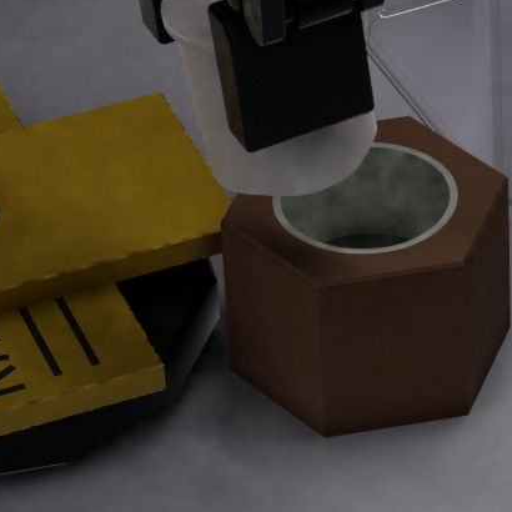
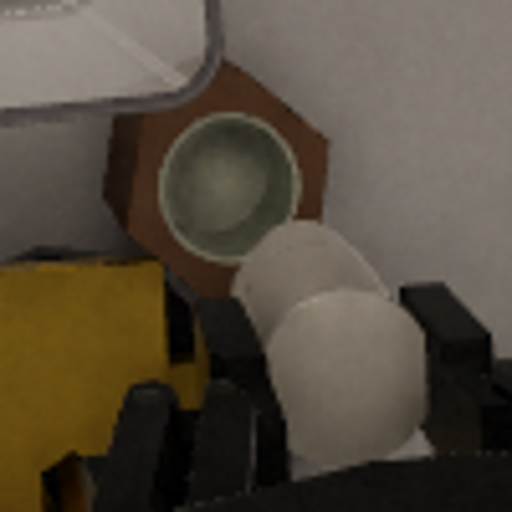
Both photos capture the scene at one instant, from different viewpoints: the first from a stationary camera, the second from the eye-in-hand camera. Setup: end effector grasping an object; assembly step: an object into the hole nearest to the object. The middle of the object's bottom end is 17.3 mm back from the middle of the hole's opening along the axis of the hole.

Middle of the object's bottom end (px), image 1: [294, 147]
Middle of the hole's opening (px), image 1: [365, 196]
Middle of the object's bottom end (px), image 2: [302, 291]
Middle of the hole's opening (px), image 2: [230, 187]
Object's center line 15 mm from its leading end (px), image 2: [326, 339]
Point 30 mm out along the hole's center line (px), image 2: [280, 235]
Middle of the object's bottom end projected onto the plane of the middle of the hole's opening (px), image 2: [271, 258]
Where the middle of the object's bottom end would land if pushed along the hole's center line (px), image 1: [299, 248]

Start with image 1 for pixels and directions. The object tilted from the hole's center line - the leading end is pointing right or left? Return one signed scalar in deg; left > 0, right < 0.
-9

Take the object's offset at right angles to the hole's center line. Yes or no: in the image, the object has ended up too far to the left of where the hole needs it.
Yes

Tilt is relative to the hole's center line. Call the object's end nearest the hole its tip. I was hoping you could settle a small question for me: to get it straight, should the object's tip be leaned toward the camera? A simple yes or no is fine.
No

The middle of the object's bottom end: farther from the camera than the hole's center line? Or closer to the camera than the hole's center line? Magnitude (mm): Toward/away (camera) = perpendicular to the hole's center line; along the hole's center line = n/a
11.1 mm closer

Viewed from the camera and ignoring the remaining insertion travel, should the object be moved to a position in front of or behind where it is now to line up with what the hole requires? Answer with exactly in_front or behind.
behind

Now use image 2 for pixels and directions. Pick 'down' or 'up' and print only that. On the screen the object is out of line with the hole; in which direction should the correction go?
up
